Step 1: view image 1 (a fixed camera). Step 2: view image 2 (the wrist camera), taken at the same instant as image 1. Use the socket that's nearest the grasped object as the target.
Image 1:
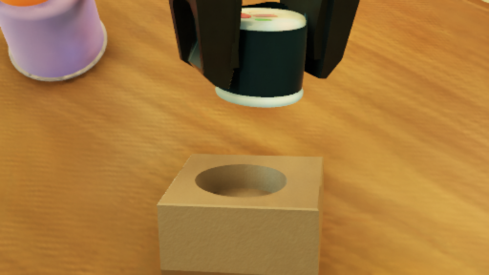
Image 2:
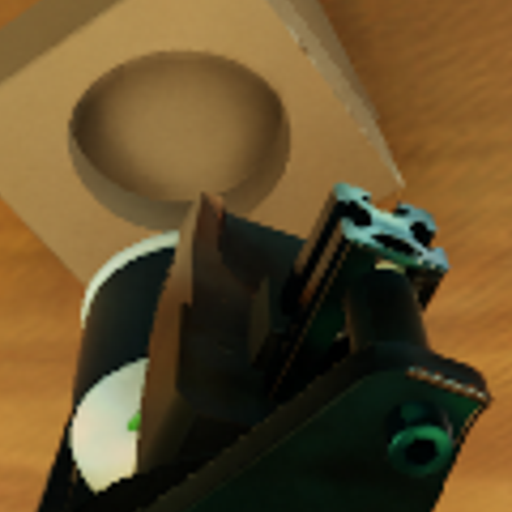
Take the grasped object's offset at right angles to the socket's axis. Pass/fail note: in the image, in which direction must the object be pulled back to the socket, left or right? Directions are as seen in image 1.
Left
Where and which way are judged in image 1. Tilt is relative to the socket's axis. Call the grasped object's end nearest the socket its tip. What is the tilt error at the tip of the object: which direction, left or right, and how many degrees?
Left, 2°
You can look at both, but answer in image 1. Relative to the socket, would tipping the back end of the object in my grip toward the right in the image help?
No
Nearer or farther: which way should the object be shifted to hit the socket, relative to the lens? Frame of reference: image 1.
Nearer
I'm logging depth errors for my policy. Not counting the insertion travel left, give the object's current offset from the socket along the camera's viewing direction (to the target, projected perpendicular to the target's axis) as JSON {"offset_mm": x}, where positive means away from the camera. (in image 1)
{"offset_mm": 9.3}
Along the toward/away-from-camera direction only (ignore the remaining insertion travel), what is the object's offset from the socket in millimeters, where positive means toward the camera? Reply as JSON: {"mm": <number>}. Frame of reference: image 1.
{"mm": -9.3}
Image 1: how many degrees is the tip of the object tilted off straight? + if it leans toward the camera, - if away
-3°
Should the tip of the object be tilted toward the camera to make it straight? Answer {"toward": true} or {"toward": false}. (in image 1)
{"toward": true}
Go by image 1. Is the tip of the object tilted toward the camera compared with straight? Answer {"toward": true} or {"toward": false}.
{"toward": false}
